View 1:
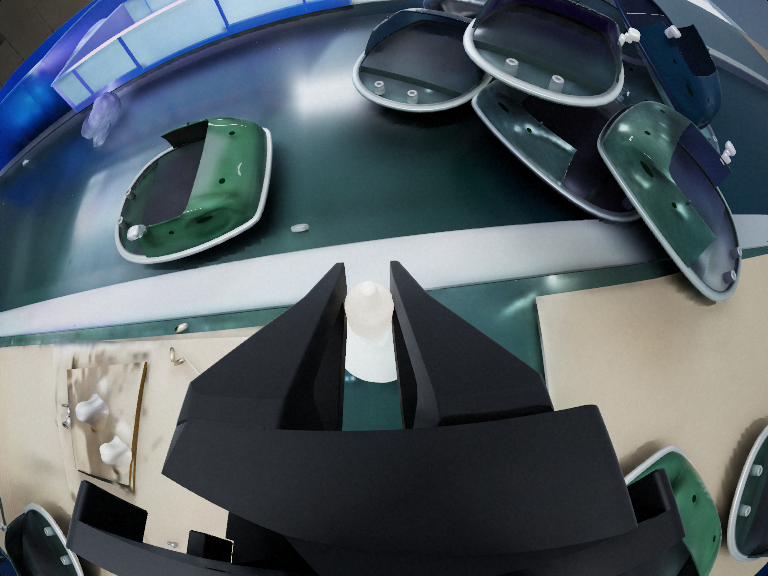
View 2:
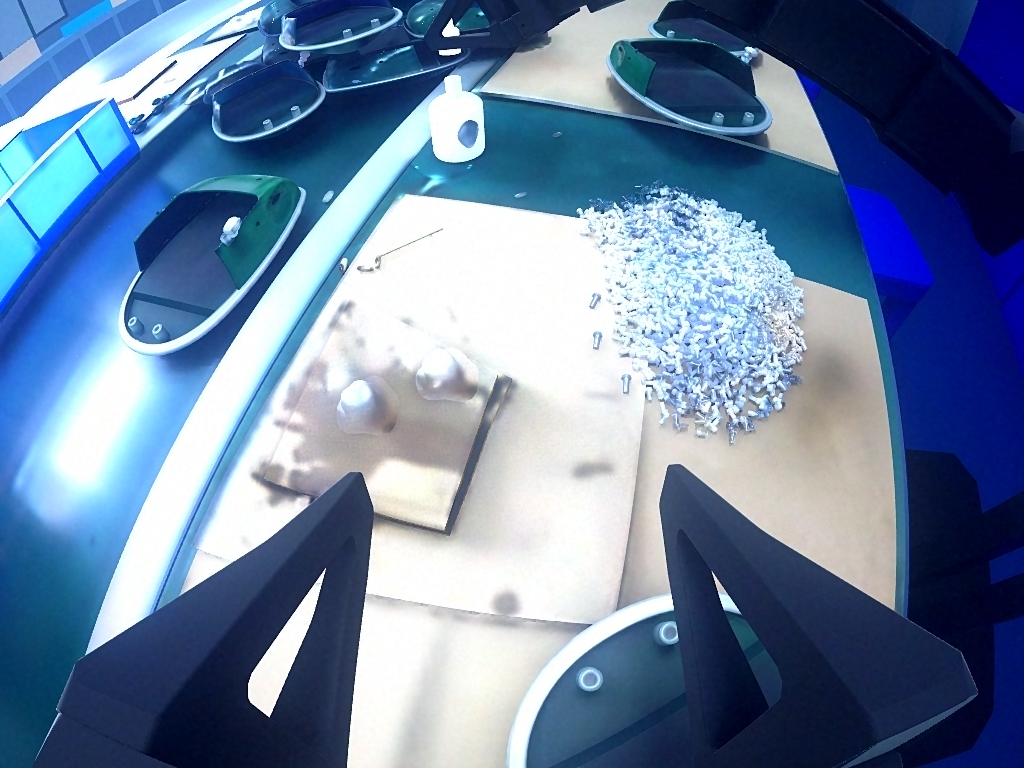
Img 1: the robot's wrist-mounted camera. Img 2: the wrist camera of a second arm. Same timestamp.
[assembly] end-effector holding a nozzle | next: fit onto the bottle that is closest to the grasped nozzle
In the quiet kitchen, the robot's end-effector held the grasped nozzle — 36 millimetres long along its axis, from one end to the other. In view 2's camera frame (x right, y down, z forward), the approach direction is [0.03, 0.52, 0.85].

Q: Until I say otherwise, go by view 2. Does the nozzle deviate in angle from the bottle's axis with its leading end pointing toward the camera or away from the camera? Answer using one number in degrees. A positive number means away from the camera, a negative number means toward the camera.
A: -5
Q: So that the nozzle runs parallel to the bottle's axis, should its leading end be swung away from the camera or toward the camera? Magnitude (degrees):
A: away, 5°
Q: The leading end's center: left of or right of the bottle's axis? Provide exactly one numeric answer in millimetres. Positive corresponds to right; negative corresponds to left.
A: 0.3
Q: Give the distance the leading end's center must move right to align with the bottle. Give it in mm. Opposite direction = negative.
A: -0.3
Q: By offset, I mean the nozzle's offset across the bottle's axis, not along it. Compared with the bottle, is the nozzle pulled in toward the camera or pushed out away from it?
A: Pushed out
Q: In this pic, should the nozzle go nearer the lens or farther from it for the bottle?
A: Nearer
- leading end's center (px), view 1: (369, 317)
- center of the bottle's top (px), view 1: (371, 329)
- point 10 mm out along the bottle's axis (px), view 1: (368, 325)
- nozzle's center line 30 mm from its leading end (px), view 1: (365, 292)
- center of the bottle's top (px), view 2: (452, 78)
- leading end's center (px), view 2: (449, 52)
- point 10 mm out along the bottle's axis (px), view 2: (451, 67)
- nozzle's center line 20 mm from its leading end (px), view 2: (447, 29)
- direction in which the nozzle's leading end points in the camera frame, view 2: [0.02, 0.59, 0.81]
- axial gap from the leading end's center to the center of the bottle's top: 22.4 mm
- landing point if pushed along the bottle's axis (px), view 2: (452, 76)
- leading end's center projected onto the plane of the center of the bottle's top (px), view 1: (376, 327)
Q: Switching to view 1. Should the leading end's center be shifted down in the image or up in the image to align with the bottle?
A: down
